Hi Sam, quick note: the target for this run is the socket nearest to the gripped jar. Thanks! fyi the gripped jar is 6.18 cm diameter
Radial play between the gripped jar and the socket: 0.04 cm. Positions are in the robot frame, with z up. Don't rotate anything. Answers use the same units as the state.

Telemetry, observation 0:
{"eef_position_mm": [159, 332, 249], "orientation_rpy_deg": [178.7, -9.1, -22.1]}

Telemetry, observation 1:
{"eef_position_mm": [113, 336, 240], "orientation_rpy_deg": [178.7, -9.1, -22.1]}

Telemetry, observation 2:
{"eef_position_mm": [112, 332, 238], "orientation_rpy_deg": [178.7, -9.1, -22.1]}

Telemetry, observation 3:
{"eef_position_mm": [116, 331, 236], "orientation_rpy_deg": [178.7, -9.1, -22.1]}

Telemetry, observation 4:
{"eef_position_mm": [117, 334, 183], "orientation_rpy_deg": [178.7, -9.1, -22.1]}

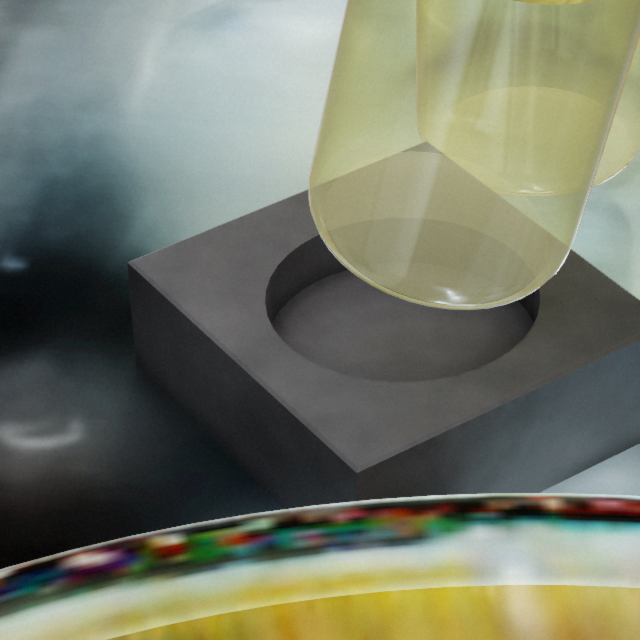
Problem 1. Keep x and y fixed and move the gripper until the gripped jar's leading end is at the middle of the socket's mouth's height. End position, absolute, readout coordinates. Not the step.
[117, 334, 170]

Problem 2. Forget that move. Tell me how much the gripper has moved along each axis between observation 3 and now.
[1, 3, -53]

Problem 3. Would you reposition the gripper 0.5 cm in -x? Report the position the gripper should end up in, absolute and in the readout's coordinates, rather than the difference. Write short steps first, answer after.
Now at [117, 334, 183]
Move by [-5, 0, 0]
x: 117 - 5 = 112
y: 334 + 0 = 334
z: 183 + 0 = 183
Answer: [112, 334, 183]
